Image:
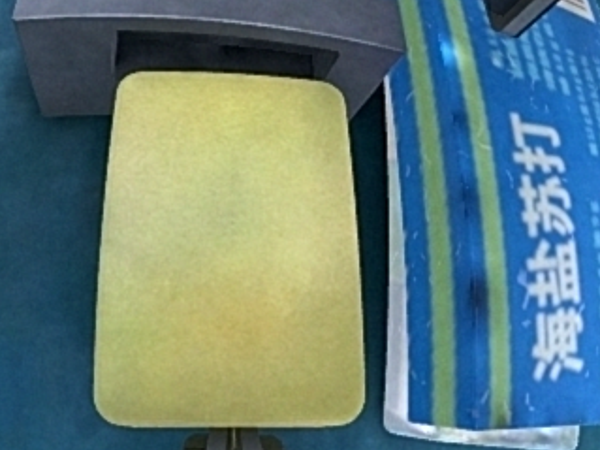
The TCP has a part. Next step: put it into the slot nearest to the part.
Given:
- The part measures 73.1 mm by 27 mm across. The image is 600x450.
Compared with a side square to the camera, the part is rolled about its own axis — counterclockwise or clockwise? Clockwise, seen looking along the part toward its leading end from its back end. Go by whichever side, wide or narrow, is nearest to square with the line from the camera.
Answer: clockwise
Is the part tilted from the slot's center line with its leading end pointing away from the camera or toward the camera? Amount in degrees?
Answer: away, 5 degrees
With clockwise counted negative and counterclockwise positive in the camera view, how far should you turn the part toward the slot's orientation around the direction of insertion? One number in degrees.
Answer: -5°
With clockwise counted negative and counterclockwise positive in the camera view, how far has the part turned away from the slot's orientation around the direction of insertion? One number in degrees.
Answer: +5°
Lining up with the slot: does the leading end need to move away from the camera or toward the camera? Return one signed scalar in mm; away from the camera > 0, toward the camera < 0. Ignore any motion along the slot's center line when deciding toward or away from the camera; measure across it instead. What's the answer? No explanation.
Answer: -2.9
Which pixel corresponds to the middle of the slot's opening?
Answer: (222, 61)
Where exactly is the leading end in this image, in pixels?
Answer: (229, 95)
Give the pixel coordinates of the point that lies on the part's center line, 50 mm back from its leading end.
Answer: (228, 225)
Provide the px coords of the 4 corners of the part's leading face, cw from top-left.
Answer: (129, 69), (334, 80), (315, 123), (135, 115)
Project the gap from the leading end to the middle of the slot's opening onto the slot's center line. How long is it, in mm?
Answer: 12.7 mm
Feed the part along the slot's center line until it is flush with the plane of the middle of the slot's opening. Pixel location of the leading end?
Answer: (229, 66)
